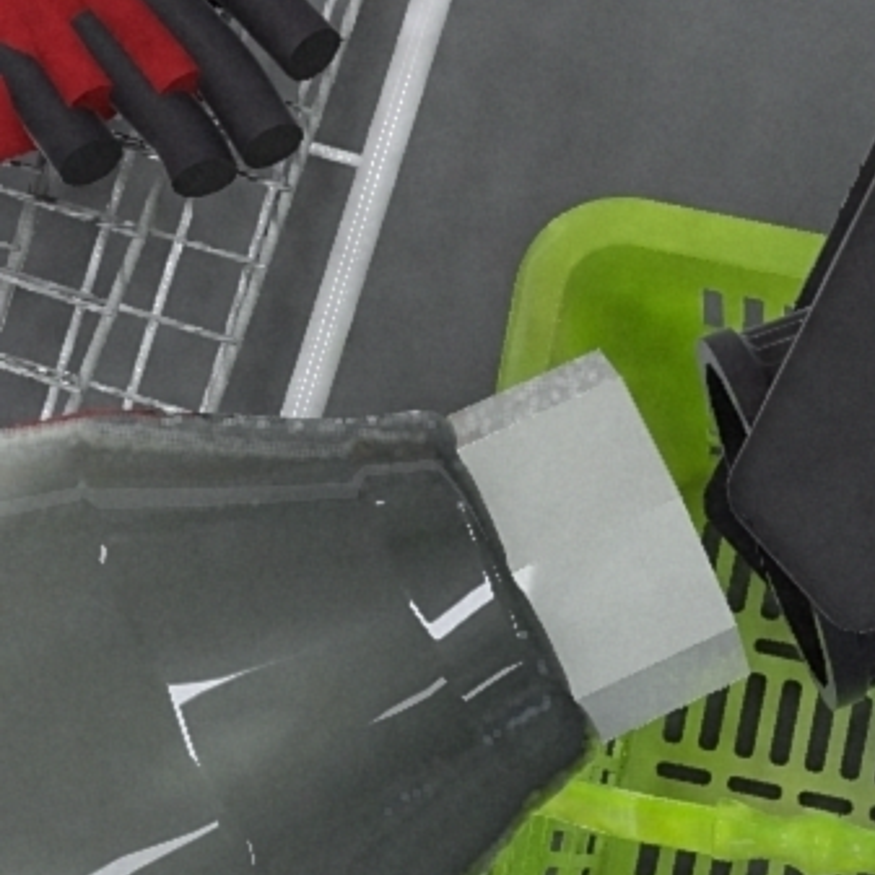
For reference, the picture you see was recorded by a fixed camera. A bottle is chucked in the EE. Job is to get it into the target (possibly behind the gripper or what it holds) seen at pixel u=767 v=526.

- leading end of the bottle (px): (676, 512)
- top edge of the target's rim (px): (706, 360)
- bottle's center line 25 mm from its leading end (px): (371, 650)
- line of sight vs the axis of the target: 85°
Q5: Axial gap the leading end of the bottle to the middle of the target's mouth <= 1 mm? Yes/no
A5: no
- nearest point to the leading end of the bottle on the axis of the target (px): (688, 555)
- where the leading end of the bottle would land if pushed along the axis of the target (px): (762, 481)
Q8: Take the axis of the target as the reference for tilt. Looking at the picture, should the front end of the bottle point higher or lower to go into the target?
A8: lower
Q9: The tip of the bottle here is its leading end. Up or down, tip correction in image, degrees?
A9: Down 4°
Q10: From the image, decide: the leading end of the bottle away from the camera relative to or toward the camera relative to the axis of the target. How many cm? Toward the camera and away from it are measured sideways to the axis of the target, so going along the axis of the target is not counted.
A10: Can't tell exactly from this view: somewhere between 1.90 cm toward and 0.80 cm toward. A closer look or another angle would help.
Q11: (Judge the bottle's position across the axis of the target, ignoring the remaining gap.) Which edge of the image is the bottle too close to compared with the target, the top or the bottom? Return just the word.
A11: top
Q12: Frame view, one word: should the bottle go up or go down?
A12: down
